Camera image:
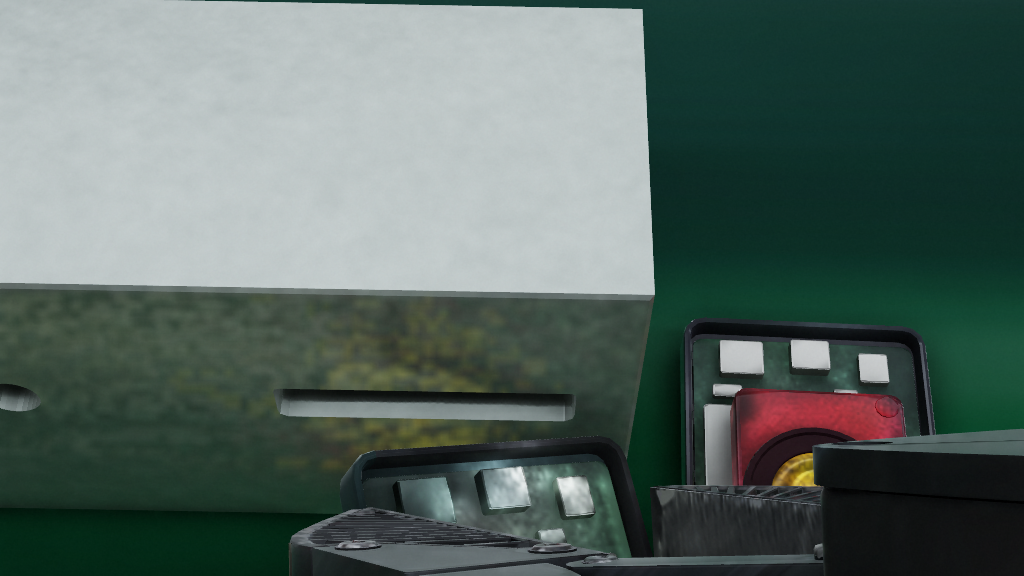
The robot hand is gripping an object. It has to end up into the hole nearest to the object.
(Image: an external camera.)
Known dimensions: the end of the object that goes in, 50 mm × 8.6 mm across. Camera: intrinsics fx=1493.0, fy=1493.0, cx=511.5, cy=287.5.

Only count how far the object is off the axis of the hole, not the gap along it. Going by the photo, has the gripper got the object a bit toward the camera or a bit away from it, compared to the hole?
A bit toward the camera, 4.0 mm.
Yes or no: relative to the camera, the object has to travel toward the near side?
No
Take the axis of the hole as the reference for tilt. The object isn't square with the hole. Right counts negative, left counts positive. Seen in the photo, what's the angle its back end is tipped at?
-14°
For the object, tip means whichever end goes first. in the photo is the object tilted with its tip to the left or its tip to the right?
left
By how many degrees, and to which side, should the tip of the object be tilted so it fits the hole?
14° to the right
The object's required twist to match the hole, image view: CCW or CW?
CCW
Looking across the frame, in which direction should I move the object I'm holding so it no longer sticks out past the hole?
To the left.
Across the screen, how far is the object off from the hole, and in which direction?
9.6 mm to the right
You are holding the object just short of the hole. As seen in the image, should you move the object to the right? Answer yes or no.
No
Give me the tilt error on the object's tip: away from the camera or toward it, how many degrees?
Toward the camera, 6°
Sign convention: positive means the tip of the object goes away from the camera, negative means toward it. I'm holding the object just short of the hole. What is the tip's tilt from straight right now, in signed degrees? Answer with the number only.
-6
